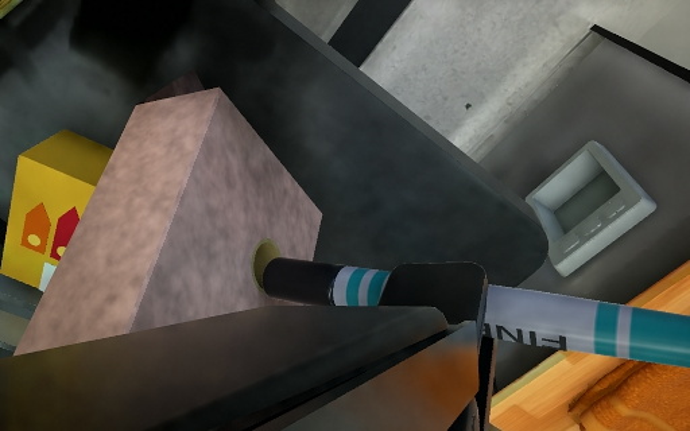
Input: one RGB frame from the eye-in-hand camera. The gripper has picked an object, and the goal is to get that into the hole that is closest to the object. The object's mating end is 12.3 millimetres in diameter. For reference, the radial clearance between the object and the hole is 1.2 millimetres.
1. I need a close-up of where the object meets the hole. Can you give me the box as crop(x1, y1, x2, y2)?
crop(150, 150, 400, 400)
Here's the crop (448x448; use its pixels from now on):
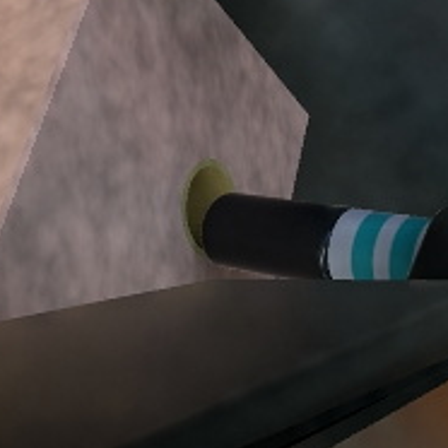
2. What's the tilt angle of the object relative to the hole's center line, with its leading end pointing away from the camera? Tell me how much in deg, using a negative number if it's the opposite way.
9.4
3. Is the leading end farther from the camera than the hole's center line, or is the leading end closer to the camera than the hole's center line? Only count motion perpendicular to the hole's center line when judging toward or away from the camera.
Closer
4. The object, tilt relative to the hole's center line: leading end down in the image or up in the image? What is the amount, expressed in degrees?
7.2° up
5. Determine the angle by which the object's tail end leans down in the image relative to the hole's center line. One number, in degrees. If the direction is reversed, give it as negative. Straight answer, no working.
7.2
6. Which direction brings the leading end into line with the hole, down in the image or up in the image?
Up
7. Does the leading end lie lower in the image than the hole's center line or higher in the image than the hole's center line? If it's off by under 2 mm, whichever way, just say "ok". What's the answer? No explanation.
Lower
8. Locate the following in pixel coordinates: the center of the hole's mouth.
[211, 208]
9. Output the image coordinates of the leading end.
[221, 228]
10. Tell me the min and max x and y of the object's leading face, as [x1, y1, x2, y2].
[195, 191, 246, 265]
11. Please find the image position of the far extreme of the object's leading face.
[245, 228]
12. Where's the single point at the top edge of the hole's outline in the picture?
[210, 165]
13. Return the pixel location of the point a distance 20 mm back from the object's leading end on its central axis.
[319, 243]
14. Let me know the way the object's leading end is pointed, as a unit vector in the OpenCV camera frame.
[-0.83, -0.04, 0.56]
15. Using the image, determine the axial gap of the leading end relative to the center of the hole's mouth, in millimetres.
5.1
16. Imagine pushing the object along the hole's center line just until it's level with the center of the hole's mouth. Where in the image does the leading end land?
[196, 229]
